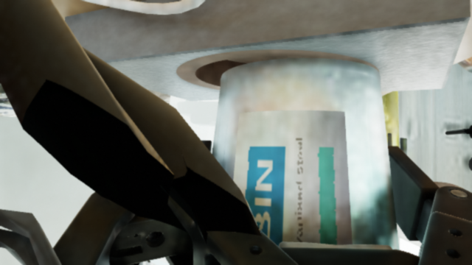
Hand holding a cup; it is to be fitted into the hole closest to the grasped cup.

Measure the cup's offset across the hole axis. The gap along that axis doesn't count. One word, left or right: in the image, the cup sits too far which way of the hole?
right

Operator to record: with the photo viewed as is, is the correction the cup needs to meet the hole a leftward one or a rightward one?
Leftward

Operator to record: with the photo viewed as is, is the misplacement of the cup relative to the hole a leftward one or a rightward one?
Rightward
